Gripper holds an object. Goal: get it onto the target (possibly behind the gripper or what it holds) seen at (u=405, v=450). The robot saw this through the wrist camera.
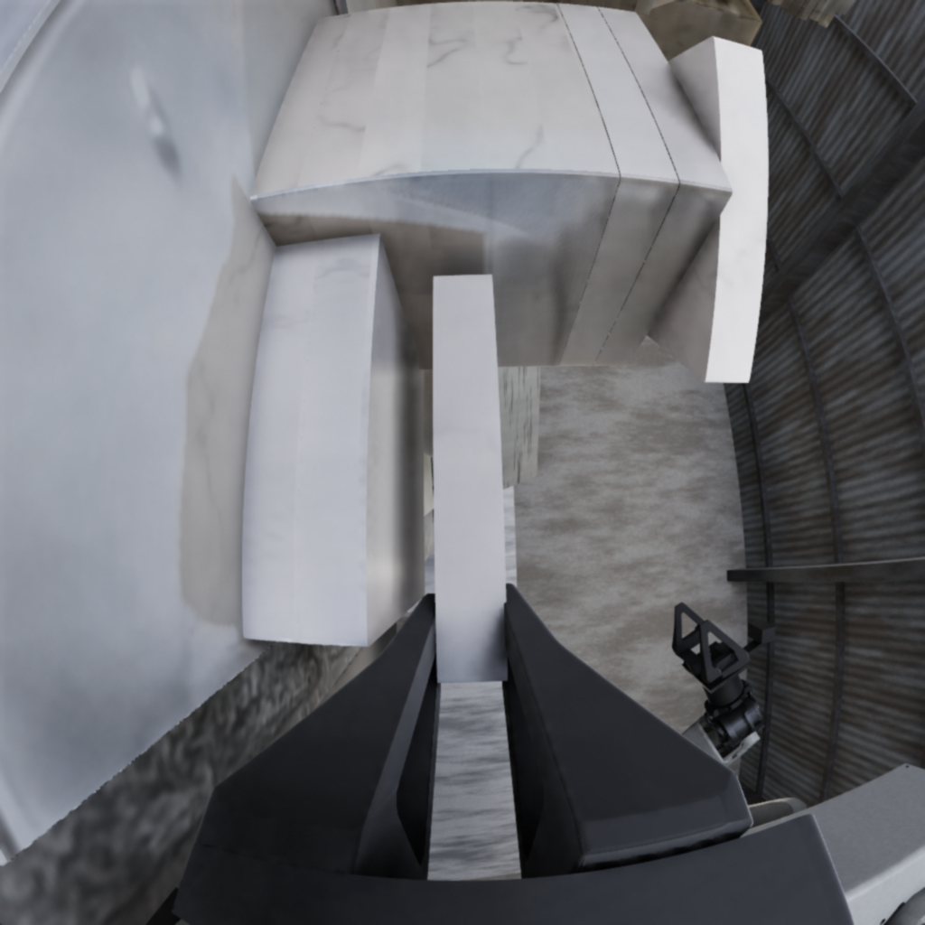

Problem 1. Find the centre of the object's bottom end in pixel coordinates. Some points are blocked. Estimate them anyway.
(446, 485)

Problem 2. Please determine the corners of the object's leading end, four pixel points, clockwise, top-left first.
(432, 260), (451, 391), (455, 618), (437, 684)

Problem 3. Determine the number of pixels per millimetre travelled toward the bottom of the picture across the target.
3.2

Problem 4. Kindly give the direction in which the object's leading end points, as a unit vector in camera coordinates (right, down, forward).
[-1.00, 0.03, 0.02]

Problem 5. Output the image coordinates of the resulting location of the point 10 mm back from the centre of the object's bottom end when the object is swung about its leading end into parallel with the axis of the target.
(477, 484)

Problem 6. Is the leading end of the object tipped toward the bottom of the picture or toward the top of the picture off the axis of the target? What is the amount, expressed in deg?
0°

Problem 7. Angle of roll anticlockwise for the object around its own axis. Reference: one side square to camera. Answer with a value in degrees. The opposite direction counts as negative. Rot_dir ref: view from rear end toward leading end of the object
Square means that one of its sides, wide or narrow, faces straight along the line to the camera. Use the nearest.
-8

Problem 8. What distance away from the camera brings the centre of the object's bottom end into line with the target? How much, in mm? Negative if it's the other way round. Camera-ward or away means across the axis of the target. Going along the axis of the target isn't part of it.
-5.4

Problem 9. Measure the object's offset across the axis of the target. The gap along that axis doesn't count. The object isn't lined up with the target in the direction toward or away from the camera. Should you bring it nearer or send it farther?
Nearer

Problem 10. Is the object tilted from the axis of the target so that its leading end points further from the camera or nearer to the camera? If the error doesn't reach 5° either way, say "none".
none

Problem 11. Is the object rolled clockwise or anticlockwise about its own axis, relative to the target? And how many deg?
1° clockwise
